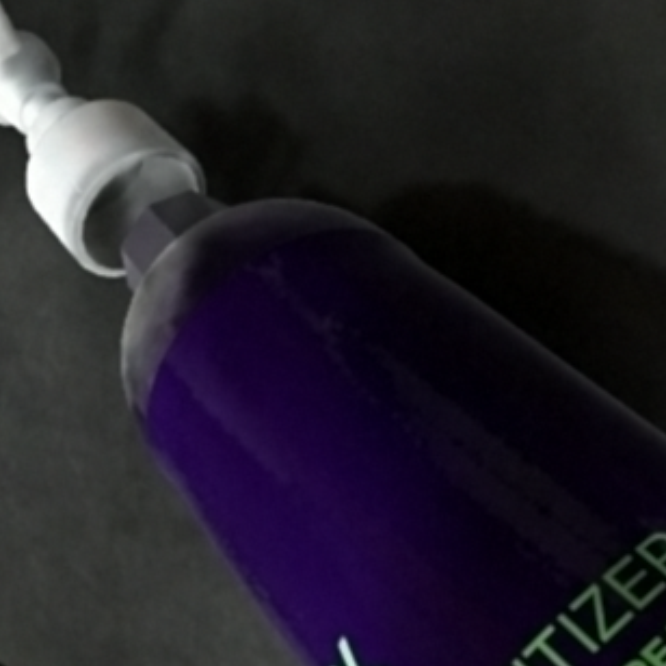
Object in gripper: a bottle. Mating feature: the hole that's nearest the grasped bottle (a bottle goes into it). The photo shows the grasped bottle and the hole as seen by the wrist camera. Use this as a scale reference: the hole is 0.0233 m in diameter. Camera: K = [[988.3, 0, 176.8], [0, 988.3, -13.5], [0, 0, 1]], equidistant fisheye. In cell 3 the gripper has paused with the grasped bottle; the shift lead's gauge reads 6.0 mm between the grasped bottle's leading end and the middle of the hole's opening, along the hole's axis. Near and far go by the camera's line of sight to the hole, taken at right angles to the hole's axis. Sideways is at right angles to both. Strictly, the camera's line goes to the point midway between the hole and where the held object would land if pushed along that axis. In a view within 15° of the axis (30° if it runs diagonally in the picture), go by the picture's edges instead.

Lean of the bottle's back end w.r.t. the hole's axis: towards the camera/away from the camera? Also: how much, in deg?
11.3° towards
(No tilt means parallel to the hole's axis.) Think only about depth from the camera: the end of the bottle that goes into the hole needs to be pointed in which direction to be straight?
Toward the camera
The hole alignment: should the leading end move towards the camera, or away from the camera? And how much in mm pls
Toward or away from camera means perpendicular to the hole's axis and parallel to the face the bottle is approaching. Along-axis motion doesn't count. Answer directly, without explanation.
5.7 mm towards
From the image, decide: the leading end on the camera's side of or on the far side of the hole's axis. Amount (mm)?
5.7 mm to the far side
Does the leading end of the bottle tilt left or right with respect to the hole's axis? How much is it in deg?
1.0° right
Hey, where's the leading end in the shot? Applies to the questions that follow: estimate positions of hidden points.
[177, 246]
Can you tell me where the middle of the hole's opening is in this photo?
[141, 214]
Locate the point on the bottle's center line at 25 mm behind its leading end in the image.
[248, 320]
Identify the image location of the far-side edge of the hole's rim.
[171, 245]
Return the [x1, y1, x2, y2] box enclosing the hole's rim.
[81, 156, 198, 269]
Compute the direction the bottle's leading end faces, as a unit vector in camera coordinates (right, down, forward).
[-0.43, -0.25, 0.87]
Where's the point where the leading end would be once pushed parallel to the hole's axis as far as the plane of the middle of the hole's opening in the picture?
[159, 227]
